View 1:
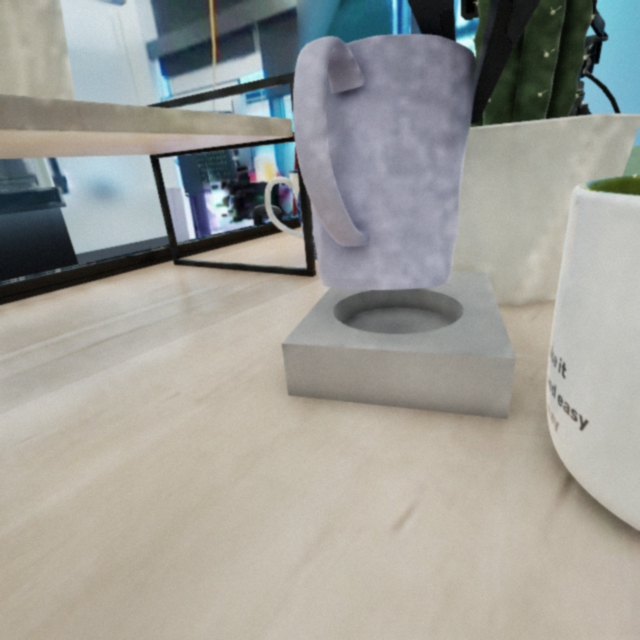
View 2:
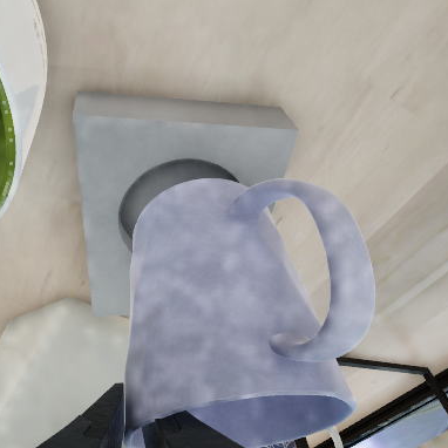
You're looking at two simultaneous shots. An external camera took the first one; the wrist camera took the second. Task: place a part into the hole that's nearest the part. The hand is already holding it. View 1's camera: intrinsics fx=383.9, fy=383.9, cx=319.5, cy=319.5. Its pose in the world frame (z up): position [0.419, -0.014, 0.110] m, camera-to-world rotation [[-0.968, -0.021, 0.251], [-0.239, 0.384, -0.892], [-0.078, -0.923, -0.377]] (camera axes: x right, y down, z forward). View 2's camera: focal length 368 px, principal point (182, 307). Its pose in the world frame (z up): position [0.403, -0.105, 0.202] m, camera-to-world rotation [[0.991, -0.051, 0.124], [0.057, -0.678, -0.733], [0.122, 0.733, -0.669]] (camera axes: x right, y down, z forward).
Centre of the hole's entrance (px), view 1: (396, 307)
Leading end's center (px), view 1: (383, 281)
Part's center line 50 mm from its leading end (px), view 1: (383, 185)
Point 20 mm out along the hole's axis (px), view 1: (396, 273)
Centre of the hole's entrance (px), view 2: (184, 222)
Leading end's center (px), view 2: (201, 232)
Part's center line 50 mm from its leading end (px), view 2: (216, 315)
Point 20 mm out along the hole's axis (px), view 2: (189, 244)
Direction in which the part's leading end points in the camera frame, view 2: [-0.11, -0.85, 0.52]
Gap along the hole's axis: 16.9 mm
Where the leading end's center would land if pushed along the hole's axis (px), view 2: (196, 213)
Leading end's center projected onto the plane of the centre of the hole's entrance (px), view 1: (384, 310)
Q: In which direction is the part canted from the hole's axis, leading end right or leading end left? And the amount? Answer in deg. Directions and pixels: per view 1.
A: Left, 1 deg
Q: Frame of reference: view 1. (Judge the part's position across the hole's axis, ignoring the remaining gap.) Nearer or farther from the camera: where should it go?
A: farther
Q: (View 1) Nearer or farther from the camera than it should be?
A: nearer
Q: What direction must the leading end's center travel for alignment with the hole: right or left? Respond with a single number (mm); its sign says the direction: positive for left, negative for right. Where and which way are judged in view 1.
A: -6.9
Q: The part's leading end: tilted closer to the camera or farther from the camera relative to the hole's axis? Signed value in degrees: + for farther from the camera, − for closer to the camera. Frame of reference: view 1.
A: -11
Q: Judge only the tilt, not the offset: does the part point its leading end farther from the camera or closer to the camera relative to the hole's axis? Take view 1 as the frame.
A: Closer
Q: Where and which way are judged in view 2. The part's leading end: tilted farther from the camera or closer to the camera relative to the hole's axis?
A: Closer
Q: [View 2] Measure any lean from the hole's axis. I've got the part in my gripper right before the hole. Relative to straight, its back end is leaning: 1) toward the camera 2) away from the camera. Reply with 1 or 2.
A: 2
